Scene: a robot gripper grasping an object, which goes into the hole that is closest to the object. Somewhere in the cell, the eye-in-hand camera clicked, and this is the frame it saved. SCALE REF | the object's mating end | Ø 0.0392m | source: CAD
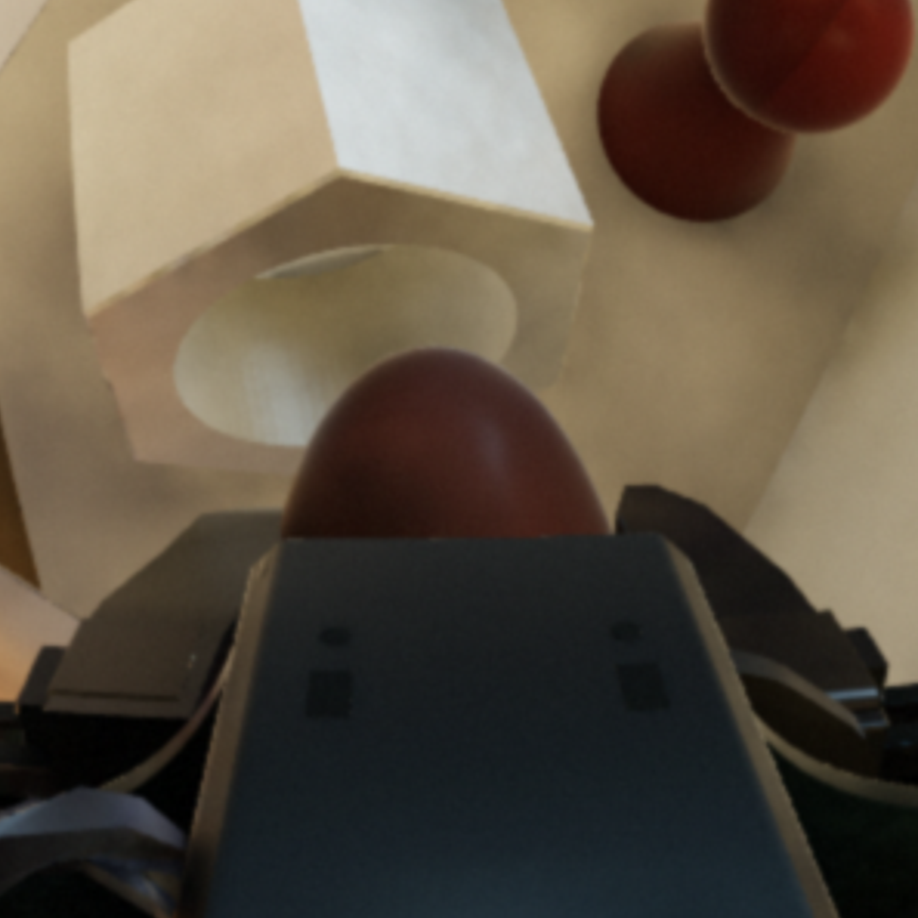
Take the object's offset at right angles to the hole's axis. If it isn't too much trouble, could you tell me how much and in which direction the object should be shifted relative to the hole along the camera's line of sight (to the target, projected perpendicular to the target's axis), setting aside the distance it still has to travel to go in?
7.0 mm away from the camera

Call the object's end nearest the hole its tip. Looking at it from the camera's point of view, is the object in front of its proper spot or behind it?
front

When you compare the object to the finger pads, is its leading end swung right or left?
left

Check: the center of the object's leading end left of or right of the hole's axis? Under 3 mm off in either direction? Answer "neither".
right

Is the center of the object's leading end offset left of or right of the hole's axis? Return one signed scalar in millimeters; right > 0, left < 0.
9.4

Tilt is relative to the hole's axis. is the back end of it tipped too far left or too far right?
left

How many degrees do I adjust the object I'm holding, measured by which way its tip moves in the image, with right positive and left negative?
-10°

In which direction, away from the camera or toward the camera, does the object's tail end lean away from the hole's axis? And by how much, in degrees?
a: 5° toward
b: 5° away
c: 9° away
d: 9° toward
c

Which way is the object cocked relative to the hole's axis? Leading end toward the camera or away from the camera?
toward
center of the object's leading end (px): [426, 353]
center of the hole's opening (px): [348, 355]
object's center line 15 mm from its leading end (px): [436, 473]
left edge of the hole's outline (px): [180, 398]
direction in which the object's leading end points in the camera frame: [-0.11, -0.87, 0.48]
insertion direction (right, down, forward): [-0.28, -0.75, 0.60]
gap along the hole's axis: 6.9 mm
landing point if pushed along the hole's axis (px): [413, 307]
